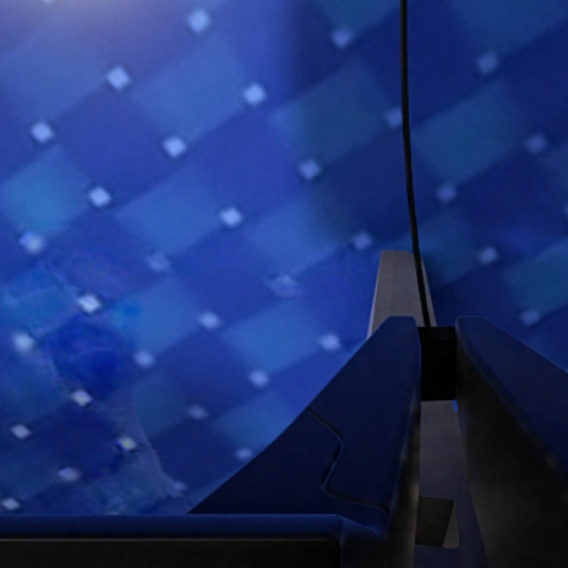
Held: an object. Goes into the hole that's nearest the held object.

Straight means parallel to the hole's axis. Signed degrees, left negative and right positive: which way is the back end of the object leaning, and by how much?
-9.7°
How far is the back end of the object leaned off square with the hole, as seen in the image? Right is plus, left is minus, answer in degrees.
-9.7°
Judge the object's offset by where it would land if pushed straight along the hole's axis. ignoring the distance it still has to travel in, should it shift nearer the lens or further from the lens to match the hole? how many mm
nearer the lens, 8.6 mm
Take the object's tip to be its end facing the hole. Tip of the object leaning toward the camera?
Yes
